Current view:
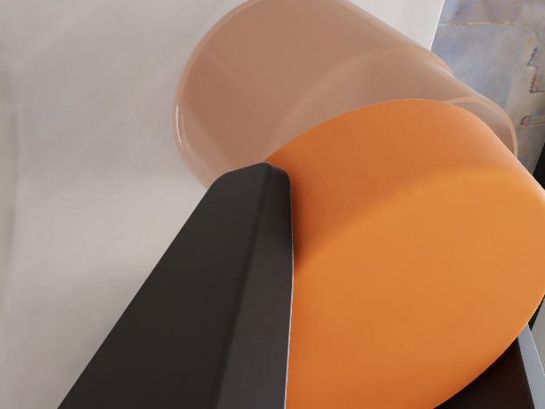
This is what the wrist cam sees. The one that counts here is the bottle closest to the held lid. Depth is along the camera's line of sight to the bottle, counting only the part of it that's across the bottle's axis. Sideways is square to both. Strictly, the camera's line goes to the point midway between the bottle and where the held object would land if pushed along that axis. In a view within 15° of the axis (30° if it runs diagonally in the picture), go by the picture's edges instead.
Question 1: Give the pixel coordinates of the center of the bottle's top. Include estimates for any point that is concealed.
(427, 212)
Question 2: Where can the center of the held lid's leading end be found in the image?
(361, 241)
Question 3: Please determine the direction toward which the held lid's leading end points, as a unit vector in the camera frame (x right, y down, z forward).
[-0.49, -0.52, 0.70]
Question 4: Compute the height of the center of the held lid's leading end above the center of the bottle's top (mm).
6.7 mm
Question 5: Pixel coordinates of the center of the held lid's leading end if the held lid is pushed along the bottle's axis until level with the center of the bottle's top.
(337, 219)
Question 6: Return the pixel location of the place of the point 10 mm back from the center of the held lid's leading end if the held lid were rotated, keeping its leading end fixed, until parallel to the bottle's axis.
(399, 276)
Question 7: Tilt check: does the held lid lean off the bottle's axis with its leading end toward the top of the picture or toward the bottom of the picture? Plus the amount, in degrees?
up, 11 deg
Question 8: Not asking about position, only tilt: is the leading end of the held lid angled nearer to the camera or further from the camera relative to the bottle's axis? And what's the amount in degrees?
further, 4 deg
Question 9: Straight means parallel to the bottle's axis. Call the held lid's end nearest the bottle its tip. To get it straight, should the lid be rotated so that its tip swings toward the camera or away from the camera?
Toward the camera
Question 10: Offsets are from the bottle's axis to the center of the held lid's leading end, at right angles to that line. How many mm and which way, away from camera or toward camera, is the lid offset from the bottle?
19.4 mm toward the camera.
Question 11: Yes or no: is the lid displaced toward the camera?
Yes
